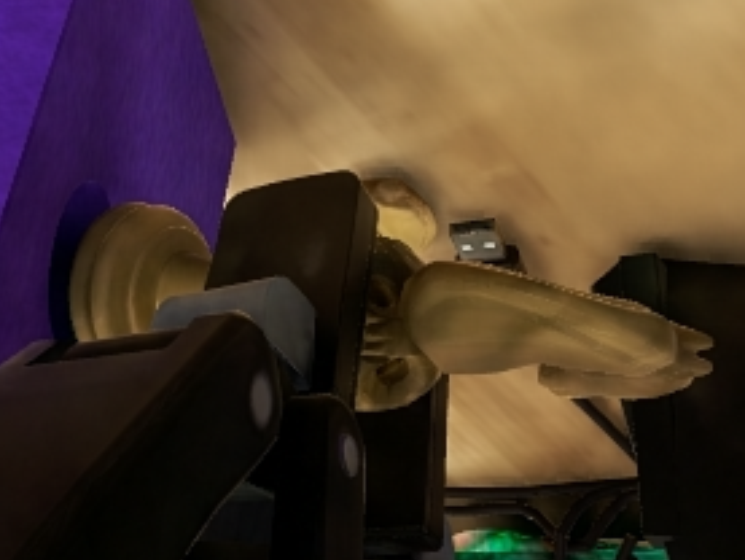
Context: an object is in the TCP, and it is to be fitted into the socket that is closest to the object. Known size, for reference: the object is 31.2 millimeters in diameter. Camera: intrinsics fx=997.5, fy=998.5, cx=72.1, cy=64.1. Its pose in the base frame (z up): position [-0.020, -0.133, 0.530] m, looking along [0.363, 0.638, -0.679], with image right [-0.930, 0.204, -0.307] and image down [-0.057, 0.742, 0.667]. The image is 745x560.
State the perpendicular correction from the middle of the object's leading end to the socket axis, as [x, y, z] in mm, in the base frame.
[0.1, -1.6, -2.2]
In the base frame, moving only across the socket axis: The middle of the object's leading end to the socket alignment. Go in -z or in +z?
-z
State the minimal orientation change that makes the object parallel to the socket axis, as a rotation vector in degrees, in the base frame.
[0, -13, -21]
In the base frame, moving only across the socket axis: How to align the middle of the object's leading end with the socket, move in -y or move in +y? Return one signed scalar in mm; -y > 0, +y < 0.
1.6
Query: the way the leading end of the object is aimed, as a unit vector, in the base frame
[0.90, 0.39, -0.22]
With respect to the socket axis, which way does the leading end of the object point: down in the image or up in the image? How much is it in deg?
down, 1 degree
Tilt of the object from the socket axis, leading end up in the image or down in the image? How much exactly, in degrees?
down, 1 degree
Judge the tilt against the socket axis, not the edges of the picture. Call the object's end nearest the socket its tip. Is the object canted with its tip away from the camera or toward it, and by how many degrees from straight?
Tip away from the camera, 25°
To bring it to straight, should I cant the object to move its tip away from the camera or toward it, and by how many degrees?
Tip toward the camera, 25°
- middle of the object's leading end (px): (129, 291)
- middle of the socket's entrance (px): (84, 269)
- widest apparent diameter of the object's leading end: 180 px
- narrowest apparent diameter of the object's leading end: 121 px
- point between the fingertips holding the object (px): (342, 258)
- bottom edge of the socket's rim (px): (73, 361)
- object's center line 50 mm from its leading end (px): (388, 317)
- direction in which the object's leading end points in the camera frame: [-0.69, 0.09, 0.72]
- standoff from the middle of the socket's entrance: 8.8 mm
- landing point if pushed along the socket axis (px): (82, 285)
